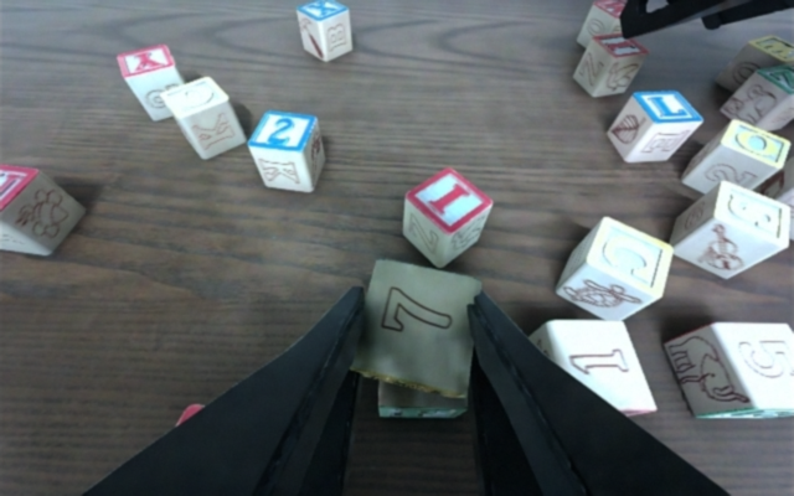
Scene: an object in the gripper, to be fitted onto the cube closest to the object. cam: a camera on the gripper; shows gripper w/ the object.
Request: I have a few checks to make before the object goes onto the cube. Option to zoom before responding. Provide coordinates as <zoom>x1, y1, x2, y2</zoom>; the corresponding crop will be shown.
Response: <zoom>320, 270, 520, 470</zoom>
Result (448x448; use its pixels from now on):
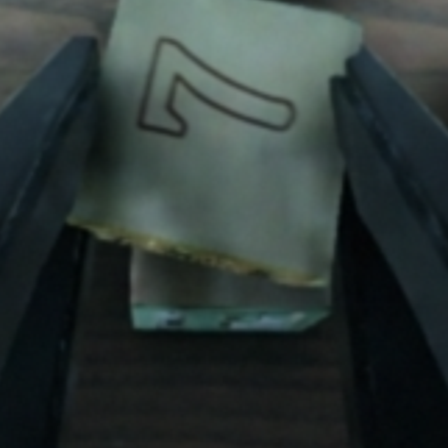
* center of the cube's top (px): [231, 200]
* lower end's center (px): [210, 155]
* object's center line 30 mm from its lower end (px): [220, 113]
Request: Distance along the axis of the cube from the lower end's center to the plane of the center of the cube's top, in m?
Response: Unclear from nearly end-on: probably 0.0000 to 0.0070 m. A side view would settle it.
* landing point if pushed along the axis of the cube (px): [209, 163]
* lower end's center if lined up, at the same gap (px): [233, 193]
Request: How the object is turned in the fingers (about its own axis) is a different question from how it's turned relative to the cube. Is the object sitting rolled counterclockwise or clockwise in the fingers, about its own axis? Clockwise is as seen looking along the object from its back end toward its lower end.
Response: clockwise
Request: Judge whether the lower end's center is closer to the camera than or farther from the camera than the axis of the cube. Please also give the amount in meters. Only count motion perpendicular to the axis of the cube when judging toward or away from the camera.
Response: farther, 0.0044 m
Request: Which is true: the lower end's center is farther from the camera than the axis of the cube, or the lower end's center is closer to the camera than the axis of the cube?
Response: farther
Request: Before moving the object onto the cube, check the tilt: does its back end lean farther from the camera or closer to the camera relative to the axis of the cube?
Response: closer
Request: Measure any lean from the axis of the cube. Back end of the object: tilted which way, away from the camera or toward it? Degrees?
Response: Toward the camera, 8°
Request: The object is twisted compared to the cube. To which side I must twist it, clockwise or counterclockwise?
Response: Counterclockwise
